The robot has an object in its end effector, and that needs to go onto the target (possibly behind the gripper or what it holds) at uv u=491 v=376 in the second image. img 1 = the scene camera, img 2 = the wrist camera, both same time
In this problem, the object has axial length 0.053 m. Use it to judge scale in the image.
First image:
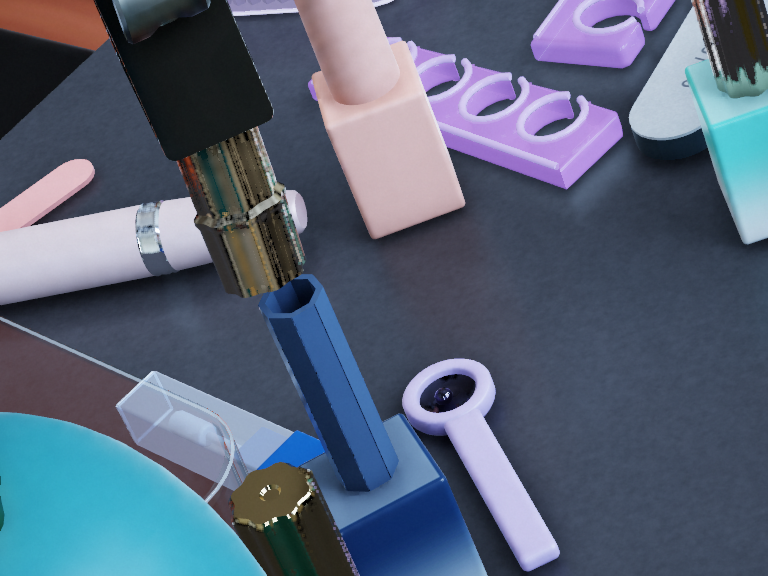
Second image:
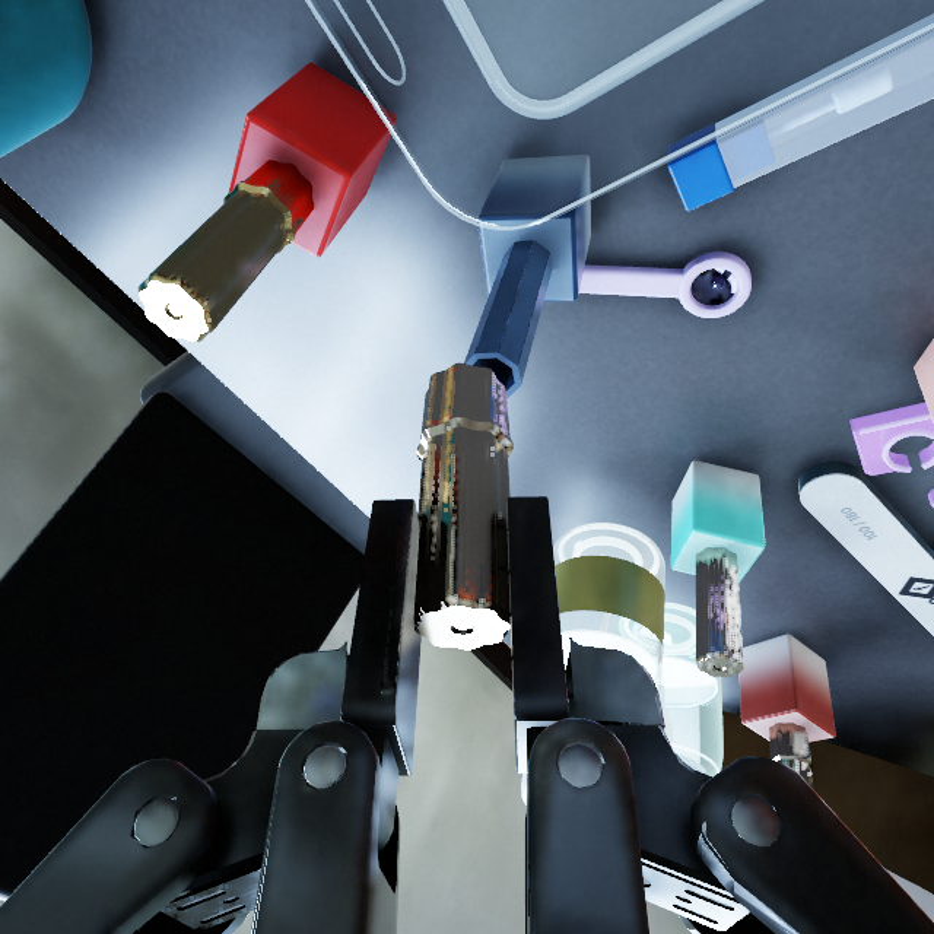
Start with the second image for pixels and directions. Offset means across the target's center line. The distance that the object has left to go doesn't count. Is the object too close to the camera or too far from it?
Too close

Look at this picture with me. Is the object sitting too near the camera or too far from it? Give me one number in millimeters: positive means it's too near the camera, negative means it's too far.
+2 mm

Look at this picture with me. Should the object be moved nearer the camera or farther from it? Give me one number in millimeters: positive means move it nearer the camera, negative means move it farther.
-2 mm

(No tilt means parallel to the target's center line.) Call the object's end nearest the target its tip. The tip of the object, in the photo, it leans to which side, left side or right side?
left

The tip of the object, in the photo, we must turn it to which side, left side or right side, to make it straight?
right

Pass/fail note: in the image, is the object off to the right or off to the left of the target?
Off to the left

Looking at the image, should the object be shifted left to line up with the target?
No

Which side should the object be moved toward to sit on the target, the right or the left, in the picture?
right
